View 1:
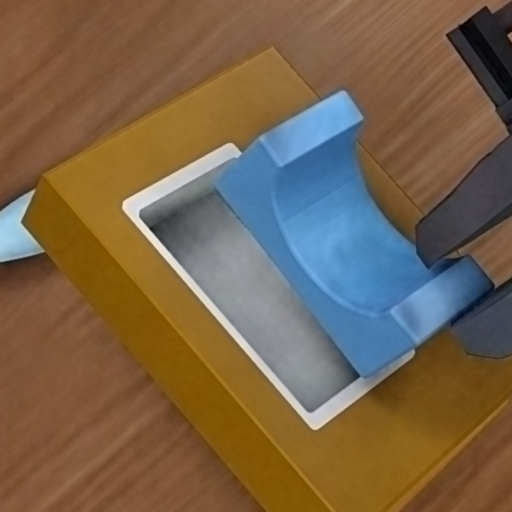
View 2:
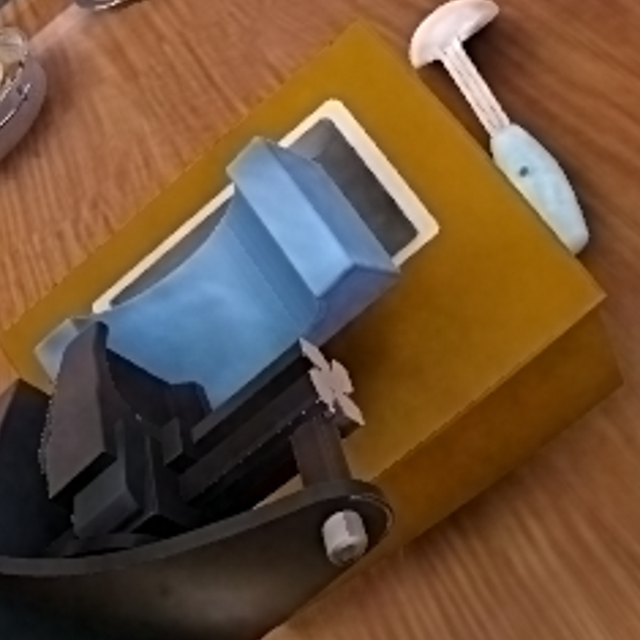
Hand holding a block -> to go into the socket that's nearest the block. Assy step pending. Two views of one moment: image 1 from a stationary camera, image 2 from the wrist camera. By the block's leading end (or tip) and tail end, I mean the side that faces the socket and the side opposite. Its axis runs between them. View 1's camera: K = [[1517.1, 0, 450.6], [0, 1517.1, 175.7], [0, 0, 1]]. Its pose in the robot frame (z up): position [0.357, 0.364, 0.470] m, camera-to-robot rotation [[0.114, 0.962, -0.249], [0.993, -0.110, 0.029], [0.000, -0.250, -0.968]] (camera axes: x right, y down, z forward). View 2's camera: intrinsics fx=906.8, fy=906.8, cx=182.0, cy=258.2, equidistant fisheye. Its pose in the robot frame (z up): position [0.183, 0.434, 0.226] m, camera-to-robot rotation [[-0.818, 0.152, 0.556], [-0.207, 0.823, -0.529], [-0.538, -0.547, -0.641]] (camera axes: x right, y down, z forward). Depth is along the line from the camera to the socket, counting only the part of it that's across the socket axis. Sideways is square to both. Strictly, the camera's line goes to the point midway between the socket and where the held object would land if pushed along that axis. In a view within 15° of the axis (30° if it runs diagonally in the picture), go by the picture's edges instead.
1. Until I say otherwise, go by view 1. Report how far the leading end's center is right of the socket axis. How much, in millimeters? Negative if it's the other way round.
7.4
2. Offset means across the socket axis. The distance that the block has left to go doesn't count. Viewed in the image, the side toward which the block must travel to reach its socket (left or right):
Left
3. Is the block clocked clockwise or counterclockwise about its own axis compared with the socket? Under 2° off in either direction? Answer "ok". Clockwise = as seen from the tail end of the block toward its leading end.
ok
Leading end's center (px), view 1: (327, 255)
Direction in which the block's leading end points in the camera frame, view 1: [-0.49, 0.41, 0.77]
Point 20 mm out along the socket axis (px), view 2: (229, 259)
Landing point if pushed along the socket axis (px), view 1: (310, 276)
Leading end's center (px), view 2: (250, 316)
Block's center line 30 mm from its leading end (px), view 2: (186, 314)
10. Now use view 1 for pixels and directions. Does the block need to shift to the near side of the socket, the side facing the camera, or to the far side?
near
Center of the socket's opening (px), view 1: (271, 280)
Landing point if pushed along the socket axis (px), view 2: (265, 319)
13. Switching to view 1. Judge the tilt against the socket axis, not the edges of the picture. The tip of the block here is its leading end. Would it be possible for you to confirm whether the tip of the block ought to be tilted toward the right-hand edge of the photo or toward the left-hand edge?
It ought to be tilted toward the right-hand edge.
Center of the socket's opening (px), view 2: (257, 270)
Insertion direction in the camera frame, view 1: [-0.43, 0.50, 0.75]
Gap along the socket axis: 11.9 mm
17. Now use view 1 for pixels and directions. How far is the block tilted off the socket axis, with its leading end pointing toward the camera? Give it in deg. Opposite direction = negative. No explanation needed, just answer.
-3
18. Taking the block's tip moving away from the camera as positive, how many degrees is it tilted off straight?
3°
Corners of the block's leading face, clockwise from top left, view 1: (210, 184), (291, 132), (439, 324), (365, 385)
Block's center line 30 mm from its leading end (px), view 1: (381, 209)
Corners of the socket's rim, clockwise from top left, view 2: (103, 305), (325, 114), (425, 230), (187, 424)
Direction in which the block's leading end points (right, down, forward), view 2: [0.44, 0.07, 0.89]
